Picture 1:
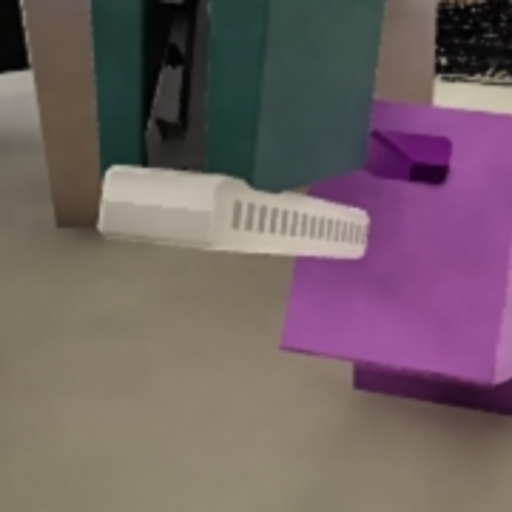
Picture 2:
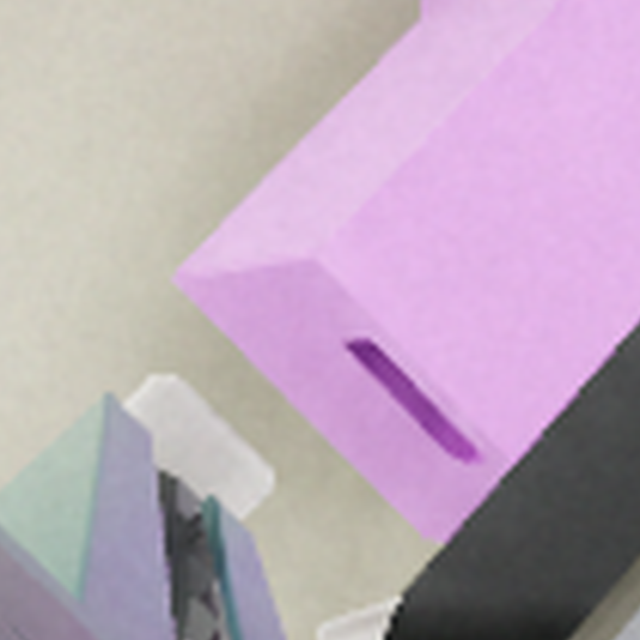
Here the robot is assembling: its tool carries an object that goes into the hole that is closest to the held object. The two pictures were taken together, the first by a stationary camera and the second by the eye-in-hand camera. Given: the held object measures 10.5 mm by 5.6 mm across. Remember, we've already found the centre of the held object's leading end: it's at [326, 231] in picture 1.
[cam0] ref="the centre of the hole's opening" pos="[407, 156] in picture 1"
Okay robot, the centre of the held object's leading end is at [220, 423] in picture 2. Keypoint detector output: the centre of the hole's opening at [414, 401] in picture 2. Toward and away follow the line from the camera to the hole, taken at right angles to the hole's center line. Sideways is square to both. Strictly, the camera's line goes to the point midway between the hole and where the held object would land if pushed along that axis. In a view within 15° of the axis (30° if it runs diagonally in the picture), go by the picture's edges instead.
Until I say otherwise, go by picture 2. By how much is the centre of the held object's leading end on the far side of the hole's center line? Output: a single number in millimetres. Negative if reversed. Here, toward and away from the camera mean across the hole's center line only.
9.7
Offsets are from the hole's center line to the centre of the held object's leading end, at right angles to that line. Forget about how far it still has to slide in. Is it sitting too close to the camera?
No
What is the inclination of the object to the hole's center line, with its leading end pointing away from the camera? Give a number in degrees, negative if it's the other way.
-4
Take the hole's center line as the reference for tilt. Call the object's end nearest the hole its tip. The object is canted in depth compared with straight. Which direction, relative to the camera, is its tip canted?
Toward the camera
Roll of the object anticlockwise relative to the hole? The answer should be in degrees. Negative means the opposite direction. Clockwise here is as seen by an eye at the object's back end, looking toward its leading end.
2
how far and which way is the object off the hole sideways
8.2 mm left
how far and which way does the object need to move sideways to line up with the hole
8.2 mm right
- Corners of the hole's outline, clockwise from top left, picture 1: [370, 128], [453, 137], [446, 186], [361, 175]
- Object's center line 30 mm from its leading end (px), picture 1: [175, 208]
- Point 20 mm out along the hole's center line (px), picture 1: [352, 111]
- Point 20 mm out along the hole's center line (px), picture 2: [198, 629]
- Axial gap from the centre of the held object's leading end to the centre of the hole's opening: 7.7 mm
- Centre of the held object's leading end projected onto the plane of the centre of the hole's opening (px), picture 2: [298, 342]
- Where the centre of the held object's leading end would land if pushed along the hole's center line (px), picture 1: [350, 239]
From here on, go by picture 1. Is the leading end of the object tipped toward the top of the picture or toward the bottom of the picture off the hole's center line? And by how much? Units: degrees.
Up, 4°
